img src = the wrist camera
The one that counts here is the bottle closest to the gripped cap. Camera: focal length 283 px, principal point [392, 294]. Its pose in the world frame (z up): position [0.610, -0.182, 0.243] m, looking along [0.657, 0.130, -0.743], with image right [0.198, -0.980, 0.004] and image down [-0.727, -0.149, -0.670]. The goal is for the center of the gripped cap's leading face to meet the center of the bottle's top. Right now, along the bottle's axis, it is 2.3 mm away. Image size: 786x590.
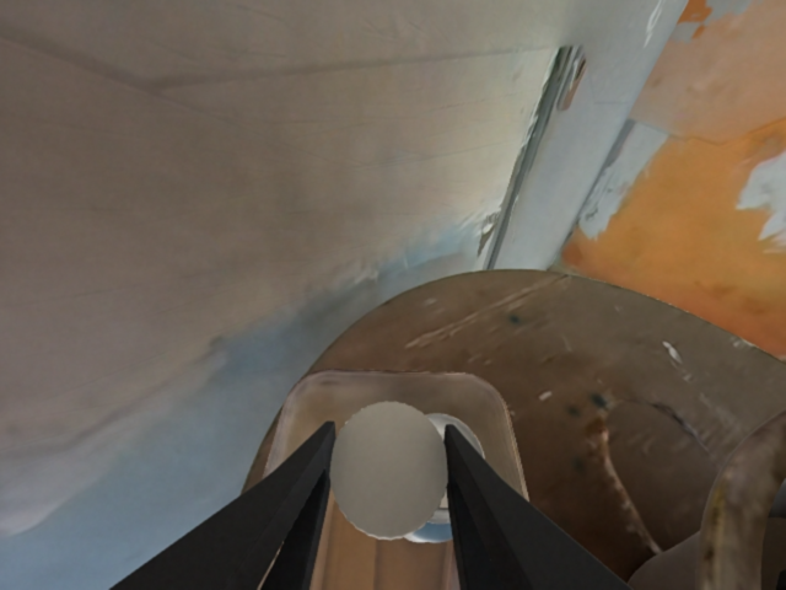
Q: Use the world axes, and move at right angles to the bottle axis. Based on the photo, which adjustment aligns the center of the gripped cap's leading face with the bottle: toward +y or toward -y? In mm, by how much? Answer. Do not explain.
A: 19.3 mm -y

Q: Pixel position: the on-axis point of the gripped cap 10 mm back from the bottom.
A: [389, 462]

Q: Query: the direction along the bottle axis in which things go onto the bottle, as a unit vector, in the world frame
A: [0.00, 0.00, -1.00]

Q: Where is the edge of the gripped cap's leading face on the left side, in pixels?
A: [334, 468]

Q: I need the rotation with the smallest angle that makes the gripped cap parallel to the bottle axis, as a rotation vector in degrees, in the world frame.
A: [0, 0, 0]

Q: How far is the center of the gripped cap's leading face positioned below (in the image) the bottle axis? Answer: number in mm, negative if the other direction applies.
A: +4.1

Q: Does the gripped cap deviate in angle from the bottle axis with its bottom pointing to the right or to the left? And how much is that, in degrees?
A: 0°

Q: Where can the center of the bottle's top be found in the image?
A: [441, 457]

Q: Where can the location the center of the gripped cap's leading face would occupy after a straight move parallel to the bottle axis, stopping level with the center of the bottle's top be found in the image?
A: [389, 469]

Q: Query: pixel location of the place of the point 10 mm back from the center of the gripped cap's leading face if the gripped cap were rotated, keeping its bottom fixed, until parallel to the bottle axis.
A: [389, 462]

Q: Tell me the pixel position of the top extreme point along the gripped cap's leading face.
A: [389, 412]

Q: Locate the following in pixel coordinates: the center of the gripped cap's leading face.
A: [389, 468]
